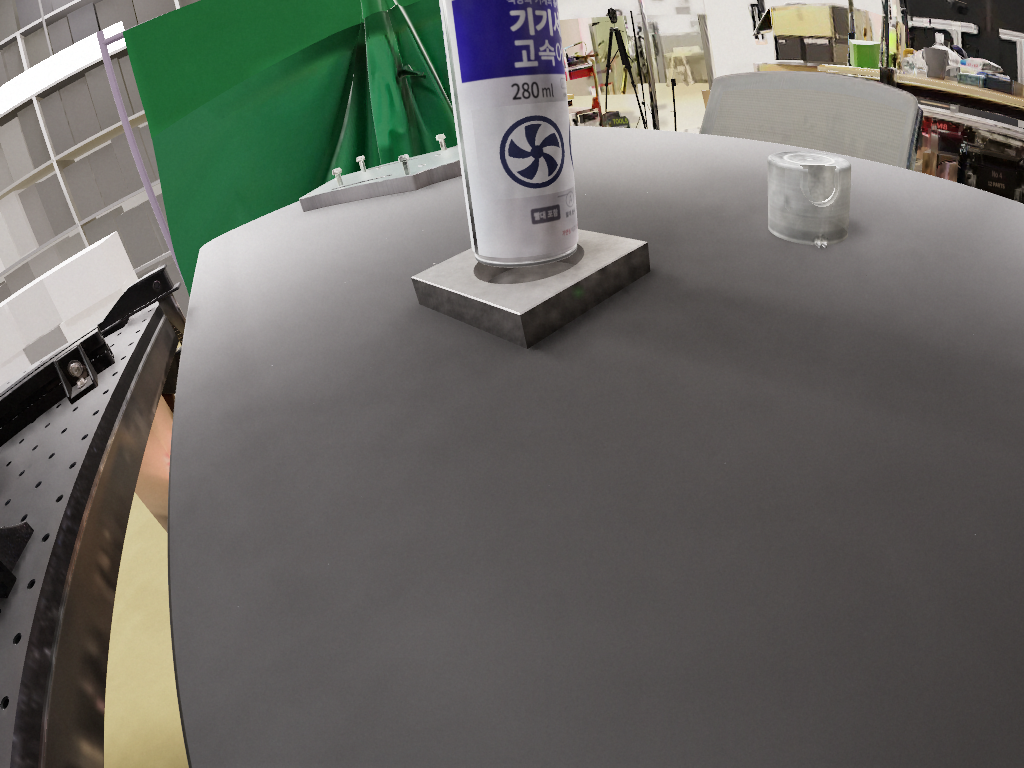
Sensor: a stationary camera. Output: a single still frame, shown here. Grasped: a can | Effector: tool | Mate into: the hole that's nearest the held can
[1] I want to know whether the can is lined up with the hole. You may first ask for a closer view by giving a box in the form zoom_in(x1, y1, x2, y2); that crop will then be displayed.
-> zoom_in(360, 0, 750, 390)
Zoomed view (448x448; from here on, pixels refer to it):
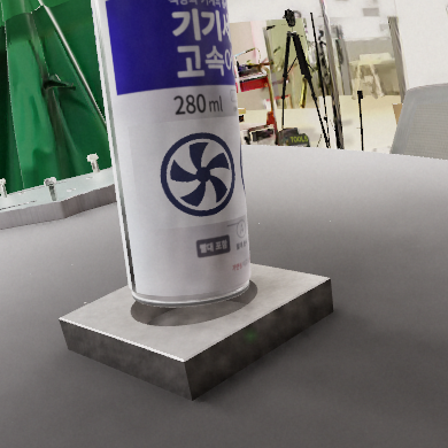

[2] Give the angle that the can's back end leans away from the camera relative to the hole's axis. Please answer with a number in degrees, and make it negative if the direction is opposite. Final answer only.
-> 3.8

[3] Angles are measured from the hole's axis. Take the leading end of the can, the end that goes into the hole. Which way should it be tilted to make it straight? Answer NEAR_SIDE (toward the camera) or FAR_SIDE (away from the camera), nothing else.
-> FAR_SIDE

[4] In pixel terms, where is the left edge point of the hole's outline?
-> [130, 311]

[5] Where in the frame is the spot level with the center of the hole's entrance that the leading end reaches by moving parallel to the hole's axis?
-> [192, 298]

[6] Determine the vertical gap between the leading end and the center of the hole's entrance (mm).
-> 5.1 mm

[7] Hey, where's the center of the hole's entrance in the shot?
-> [193, 298]

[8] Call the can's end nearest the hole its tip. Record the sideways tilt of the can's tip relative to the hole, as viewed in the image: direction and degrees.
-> Left, 5.4°

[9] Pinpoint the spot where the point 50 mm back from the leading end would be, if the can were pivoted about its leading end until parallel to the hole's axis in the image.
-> [170, 192]

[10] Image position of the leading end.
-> [190, 288]

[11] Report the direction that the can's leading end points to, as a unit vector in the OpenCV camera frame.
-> [0.11, 0.85, 0.51]

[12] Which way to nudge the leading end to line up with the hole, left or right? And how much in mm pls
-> right, 0.4 mm

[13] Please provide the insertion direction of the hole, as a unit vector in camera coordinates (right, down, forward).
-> [0.20, 0.80, 0.56]
